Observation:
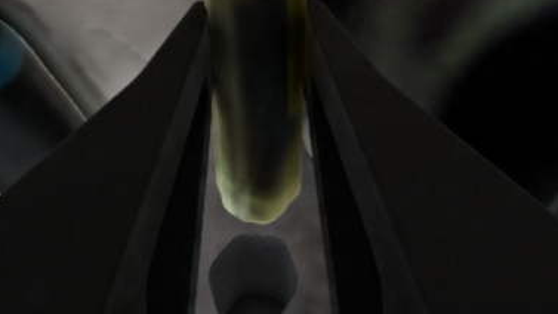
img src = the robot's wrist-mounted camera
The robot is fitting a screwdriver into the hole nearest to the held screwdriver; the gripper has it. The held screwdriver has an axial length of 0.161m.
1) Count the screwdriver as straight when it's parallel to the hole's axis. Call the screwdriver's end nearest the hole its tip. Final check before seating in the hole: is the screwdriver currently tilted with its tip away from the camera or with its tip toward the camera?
It is tilted with its tip 4° toward the camera.
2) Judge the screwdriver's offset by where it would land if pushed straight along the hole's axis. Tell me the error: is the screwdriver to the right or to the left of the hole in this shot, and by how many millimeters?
To the right, 2.3 millimeters
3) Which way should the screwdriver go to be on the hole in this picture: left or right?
left
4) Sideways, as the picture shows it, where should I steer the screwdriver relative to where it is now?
Further left
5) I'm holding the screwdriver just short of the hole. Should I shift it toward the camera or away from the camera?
I should shift it toward the camera.
